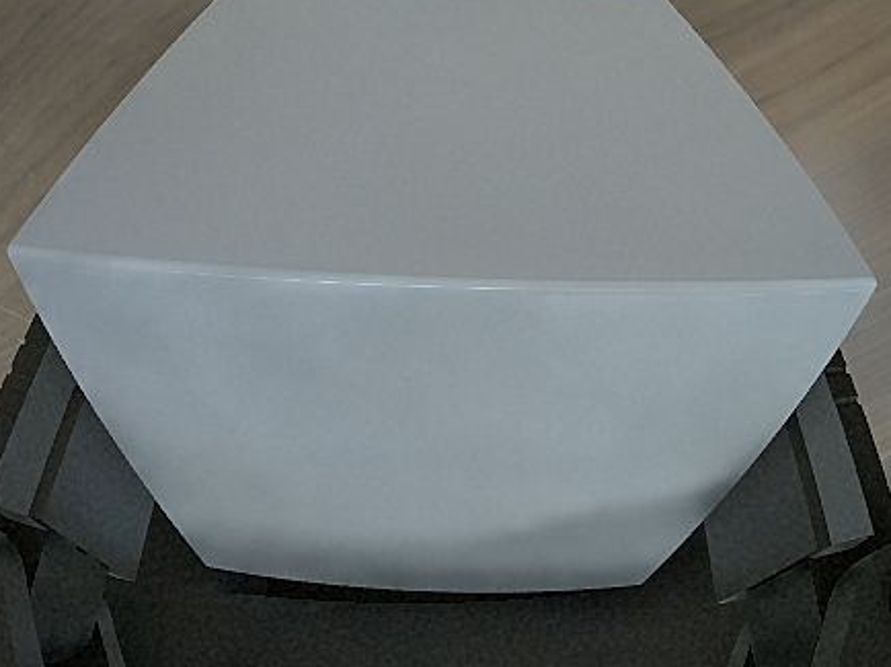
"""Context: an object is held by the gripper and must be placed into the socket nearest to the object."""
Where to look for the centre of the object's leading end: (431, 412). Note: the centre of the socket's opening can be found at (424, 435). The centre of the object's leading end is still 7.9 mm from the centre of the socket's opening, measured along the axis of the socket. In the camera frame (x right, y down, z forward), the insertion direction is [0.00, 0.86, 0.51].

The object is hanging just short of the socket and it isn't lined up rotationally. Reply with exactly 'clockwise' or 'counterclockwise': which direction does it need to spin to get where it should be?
counterclockwise
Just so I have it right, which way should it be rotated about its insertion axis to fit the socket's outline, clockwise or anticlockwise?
Anticlockwise
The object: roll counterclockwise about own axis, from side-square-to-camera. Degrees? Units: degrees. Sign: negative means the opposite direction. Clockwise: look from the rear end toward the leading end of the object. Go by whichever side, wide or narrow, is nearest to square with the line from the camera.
1
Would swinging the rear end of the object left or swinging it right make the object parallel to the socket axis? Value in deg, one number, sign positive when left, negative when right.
1
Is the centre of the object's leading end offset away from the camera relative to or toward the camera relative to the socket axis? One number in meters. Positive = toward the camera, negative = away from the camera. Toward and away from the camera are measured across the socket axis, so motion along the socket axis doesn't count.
0.0005
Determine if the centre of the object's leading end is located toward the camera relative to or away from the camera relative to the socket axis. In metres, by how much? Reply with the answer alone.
Toward, 0.0005 m
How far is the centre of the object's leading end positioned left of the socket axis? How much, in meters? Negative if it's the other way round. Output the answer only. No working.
-0.0011
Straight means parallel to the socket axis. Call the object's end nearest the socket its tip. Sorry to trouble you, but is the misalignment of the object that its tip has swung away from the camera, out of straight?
Yes
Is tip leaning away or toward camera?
away
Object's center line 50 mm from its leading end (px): (444, 178)
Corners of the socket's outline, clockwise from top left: (275, 311), (568, 311), (638, 585), (214, 590)
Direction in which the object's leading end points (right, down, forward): [-0.01, 0.81, 0.58]
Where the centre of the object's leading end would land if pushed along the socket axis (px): (430, 438)
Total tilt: 5°
